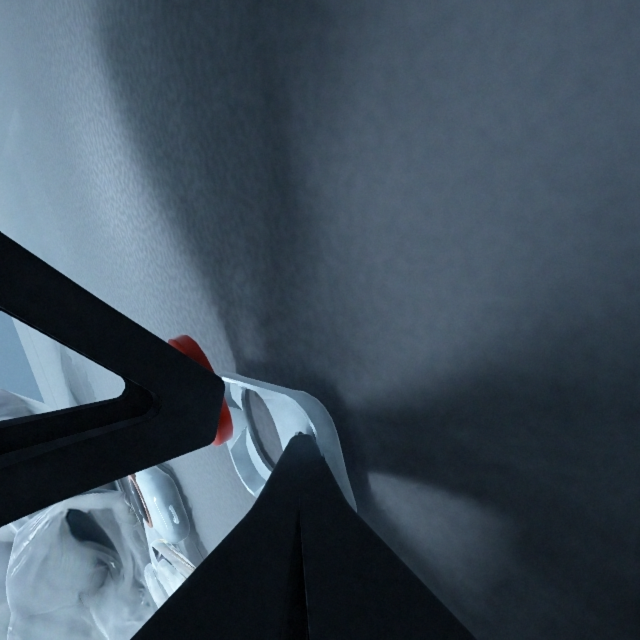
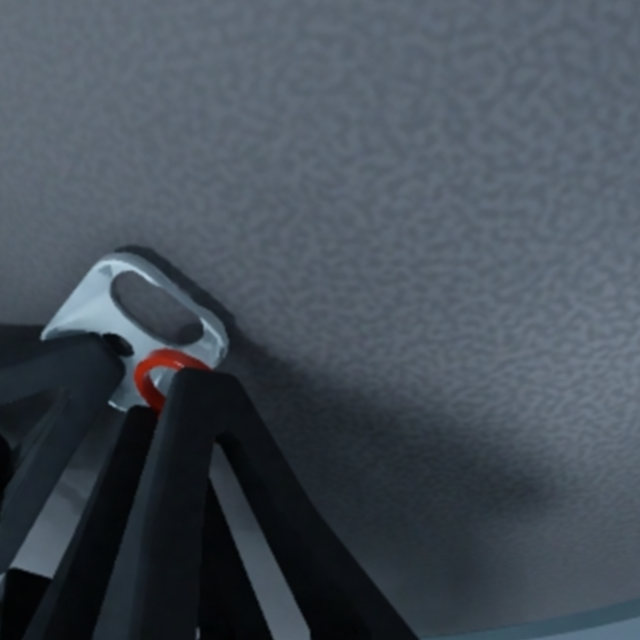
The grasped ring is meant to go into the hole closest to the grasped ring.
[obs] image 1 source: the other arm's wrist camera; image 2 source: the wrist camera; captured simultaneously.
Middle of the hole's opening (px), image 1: (269, 452)
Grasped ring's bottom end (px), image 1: (206, 386)
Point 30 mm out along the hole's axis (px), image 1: (148, 517)
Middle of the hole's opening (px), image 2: (123, 346)
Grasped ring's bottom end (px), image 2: (194, 392)
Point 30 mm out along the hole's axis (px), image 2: (63, 441)
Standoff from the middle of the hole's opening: 6.1 mm
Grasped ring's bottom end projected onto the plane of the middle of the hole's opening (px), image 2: (203, 373)
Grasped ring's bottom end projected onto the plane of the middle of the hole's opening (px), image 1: (228, 377)
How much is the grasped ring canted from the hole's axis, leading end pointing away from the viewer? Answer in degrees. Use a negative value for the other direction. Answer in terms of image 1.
-2
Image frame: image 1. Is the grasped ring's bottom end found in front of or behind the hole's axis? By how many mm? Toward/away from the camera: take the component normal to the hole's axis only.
Behind, 4.4 mm
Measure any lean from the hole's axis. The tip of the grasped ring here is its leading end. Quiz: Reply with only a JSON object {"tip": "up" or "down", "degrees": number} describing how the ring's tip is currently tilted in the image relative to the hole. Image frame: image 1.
{"tip": "up", "degrees": 3}
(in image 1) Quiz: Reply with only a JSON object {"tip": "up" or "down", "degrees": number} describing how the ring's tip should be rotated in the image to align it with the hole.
{"tip": "down", "degrees": 3}
